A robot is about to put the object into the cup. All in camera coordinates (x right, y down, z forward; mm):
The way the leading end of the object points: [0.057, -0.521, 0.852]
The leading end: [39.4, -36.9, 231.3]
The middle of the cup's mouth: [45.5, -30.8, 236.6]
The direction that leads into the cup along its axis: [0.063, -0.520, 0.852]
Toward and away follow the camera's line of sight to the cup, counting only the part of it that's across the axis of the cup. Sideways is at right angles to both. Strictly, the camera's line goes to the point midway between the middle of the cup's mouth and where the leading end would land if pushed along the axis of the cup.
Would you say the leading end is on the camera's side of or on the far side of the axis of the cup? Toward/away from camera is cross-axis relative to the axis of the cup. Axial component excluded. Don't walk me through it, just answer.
camera's side
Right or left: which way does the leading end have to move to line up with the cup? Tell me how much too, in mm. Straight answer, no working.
right, 3 mm
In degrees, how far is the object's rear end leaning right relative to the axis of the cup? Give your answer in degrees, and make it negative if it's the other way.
0
